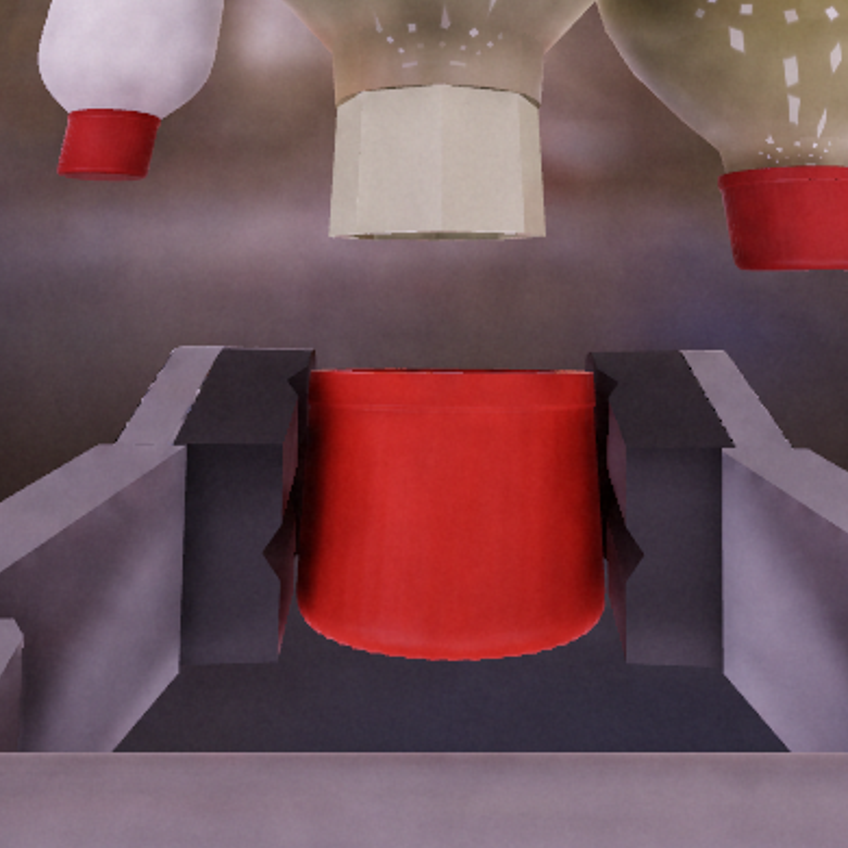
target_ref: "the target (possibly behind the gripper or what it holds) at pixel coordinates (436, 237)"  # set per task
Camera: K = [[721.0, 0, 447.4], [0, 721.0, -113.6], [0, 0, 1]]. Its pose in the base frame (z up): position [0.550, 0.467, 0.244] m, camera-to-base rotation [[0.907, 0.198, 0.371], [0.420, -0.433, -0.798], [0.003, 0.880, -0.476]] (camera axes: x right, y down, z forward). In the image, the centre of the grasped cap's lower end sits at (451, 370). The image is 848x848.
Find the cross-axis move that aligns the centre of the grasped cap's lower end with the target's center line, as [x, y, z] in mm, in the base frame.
[-1.3, -1.2, 0.0]
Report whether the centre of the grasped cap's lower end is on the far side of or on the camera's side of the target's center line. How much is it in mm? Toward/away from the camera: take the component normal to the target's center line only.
Can't tell exactly from this view: somewhere between 6.0 mm to the camera's side and 16.0 mm to the far side. I'd look again from closer, or from another side.
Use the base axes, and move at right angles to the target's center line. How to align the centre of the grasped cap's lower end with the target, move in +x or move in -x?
-x
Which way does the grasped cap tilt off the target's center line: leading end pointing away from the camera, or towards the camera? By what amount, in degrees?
4.7 deg away
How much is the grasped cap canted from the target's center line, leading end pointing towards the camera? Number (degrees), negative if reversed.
-4.7
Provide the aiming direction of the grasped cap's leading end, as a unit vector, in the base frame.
[0.04, -0.07, -1.00]
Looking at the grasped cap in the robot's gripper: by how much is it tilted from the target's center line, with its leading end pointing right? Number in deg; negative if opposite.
0.5
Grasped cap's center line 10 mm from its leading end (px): (451, 489)
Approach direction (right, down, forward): [0.00, -0.88, 0.48]
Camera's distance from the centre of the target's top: 9.5 cm
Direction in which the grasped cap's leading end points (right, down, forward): [0.01, -0.84, 0.55]
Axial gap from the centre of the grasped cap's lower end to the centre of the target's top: 13.1 mm
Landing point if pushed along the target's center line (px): (450, 236)
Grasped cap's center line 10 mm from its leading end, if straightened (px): (451, 487)
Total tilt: 4.7 deg
